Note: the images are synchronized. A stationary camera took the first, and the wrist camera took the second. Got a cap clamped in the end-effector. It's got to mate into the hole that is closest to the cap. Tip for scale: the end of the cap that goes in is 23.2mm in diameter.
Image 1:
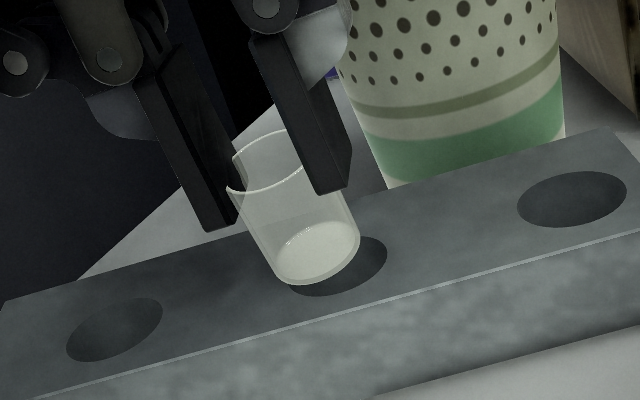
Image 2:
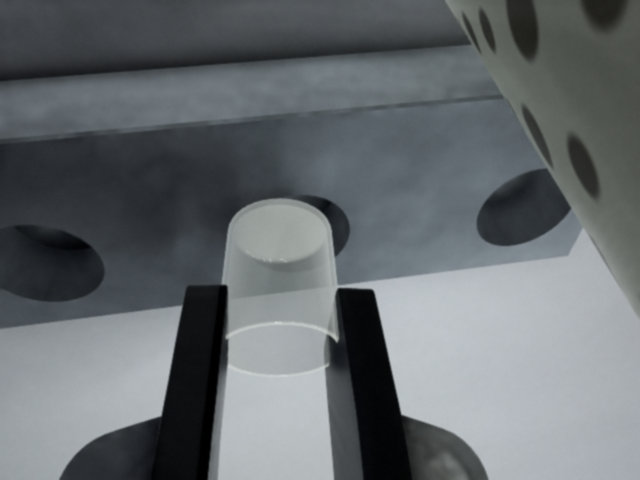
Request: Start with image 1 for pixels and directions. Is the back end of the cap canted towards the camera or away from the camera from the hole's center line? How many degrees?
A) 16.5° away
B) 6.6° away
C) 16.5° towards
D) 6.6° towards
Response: D

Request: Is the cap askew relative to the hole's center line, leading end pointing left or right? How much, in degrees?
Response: right, 6.7°

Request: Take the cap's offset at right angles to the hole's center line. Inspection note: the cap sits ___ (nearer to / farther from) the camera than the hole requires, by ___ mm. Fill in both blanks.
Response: Farther from, 4.7 mm

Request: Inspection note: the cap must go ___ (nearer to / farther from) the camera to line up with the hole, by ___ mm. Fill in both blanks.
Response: Nearer to, 4.7 mm
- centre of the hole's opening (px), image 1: [336, 265]
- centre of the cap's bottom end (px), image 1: [317, 253]
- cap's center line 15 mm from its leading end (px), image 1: [292, 206]
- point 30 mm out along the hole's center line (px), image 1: [298, 154]
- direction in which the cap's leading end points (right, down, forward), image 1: [0.38, 0.75, 0.53]
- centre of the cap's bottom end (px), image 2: [280, 231]
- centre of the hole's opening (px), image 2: [297, 236]
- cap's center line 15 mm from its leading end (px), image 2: [280, 288]
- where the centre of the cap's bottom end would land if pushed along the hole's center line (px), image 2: [279, 225]
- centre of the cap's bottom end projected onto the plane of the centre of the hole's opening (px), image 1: [320, 260]

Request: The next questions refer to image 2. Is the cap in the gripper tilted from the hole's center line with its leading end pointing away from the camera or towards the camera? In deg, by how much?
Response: towards, 7.1°

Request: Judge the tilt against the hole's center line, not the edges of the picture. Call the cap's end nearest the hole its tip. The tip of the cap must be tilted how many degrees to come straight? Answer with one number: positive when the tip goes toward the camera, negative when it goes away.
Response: -7.1°
